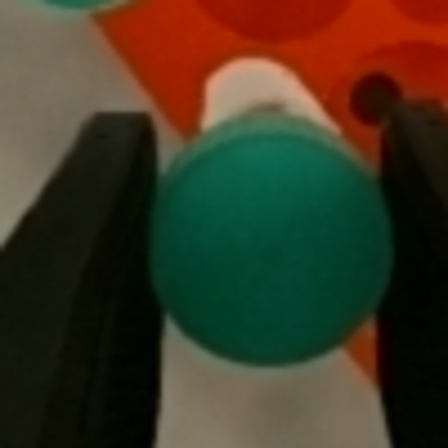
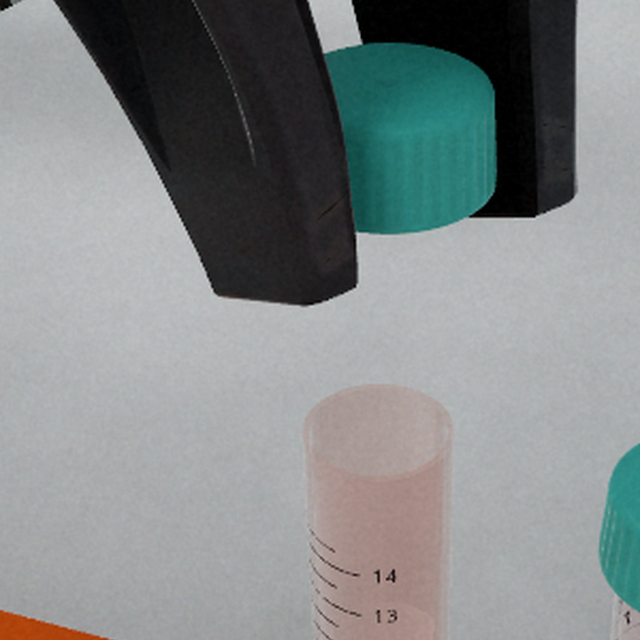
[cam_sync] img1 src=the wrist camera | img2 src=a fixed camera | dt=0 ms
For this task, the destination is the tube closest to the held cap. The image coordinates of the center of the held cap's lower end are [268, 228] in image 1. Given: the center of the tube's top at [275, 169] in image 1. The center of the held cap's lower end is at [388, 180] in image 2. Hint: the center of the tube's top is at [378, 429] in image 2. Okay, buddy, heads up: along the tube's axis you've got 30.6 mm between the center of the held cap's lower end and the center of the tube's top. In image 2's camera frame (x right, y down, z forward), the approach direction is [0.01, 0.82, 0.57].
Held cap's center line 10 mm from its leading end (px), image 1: [271, 253]
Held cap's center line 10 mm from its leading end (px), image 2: [388, 88]
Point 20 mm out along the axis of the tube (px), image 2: [377, 277]
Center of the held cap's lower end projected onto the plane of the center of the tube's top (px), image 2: [388, 422]
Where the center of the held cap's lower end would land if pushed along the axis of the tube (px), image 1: [260, 173]
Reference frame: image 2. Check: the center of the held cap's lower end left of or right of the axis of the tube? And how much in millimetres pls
1 mm right
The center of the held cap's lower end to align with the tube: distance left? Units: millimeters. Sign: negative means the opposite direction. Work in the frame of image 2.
1
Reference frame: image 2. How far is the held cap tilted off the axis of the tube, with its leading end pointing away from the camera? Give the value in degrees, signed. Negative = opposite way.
-0.4
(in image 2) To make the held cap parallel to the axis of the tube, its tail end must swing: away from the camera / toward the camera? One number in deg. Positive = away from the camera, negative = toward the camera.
-0.4
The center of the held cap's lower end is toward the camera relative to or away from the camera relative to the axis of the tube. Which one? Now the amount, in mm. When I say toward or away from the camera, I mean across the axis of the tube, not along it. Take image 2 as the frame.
1 mm away
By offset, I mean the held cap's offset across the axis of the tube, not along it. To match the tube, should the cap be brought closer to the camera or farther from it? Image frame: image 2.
Closer
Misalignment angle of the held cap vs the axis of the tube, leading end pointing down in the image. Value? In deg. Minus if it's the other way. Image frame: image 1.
-0.3
